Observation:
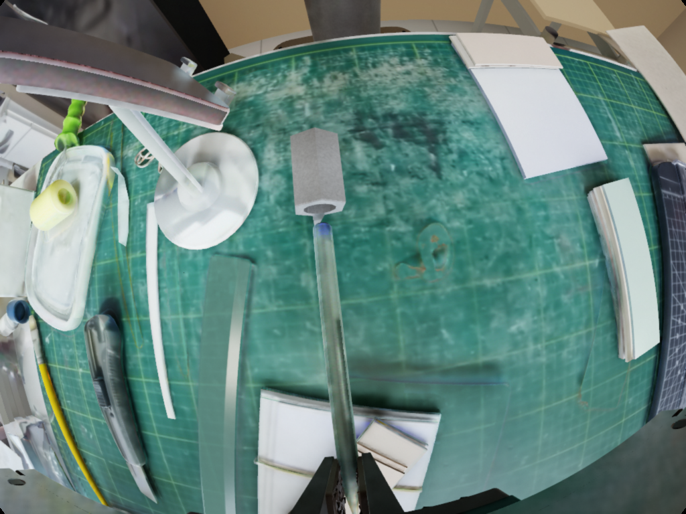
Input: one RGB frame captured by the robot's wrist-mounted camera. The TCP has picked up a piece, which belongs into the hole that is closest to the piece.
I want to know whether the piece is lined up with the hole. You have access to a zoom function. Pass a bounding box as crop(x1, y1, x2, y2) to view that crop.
crop(270, 180, 370, 280)
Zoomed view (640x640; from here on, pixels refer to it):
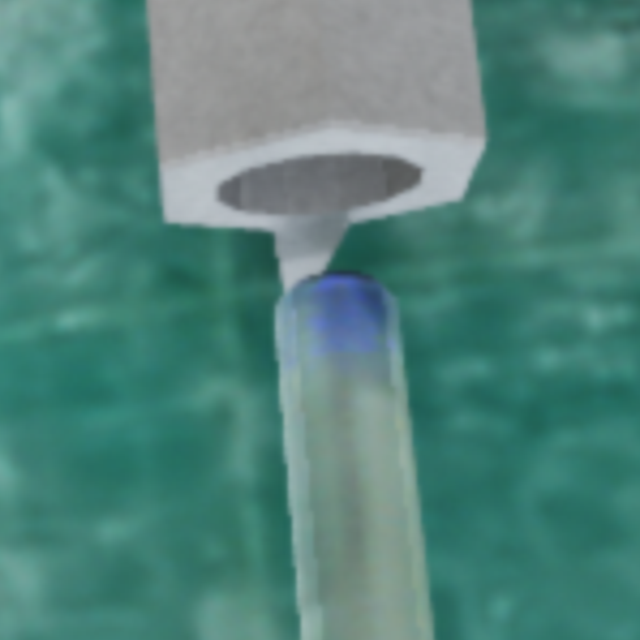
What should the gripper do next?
Tilt the piece's rear end 14 degrees to the far side, pivoting on its leading end. Move the piece 10 mm to the near side. Then push it straight in.
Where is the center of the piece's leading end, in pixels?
(334, 293)
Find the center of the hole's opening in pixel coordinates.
(319, 185)
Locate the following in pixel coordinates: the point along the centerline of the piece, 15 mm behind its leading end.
(351, 474)
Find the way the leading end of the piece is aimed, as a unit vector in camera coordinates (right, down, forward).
[-0.11, -0.93, 0.35]
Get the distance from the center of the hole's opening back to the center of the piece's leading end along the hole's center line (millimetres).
6 mm
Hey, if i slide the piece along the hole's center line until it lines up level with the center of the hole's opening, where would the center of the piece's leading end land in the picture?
(326, 221)
